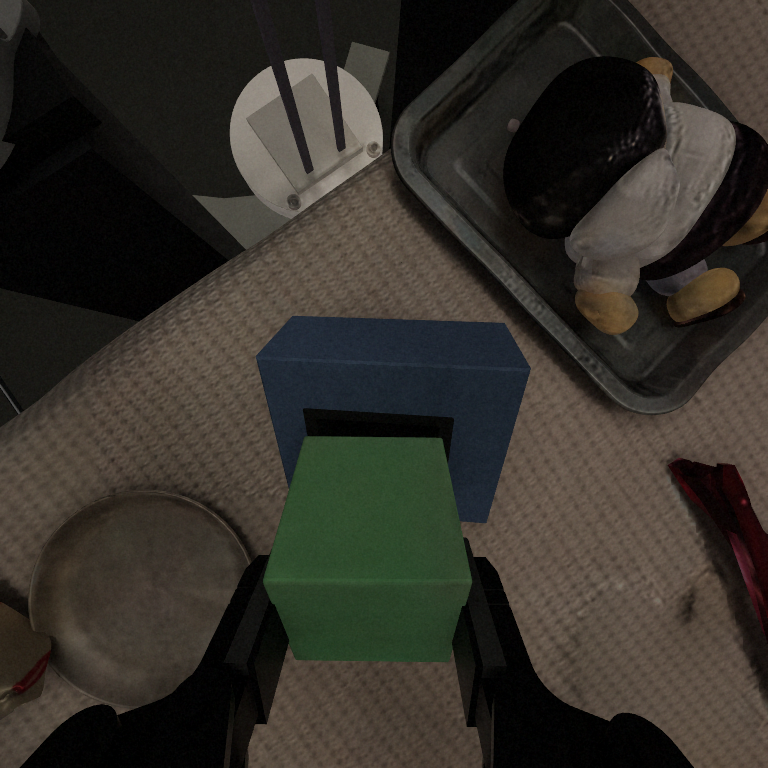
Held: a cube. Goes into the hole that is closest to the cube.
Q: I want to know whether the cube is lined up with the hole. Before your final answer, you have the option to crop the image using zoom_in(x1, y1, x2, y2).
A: zoom_in(240, 280, 610, 650)
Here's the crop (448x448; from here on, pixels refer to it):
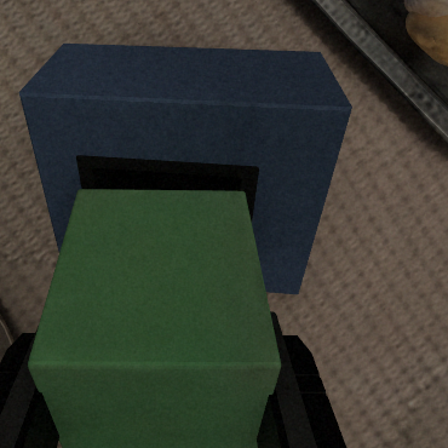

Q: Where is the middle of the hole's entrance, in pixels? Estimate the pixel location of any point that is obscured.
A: (167, 225)

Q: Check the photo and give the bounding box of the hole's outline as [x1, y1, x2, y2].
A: [92, 167, 243, 274]

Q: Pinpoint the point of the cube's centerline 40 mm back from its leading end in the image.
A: (157, 375)

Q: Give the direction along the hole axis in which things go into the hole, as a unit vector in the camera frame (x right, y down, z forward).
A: [0.09, -0.54, 0.83]

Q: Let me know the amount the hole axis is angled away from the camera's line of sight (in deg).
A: 48°

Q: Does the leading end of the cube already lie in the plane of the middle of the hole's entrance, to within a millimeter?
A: no

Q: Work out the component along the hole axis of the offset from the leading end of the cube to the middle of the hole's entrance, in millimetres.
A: 15.1 mm

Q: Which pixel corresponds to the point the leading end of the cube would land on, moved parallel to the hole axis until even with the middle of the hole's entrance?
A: (168, 211)

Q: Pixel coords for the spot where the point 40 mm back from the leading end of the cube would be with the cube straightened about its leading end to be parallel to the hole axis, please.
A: (144, 374)

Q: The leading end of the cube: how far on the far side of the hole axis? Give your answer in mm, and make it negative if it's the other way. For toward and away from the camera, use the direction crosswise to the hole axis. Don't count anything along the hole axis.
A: -7.2

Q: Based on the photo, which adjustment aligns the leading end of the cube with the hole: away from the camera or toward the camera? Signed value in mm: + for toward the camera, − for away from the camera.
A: -7.2

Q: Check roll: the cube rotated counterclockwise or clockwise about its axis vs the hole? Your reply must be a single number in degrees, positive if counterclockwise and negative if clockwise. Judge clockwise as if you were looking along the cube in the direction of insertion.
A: 0

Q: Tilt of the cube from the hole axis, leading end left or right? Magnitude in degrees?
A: left, 4°

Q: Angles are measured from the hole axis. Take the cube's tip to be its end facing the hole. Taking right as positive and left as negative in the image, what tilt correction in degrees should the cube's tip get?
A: 4°
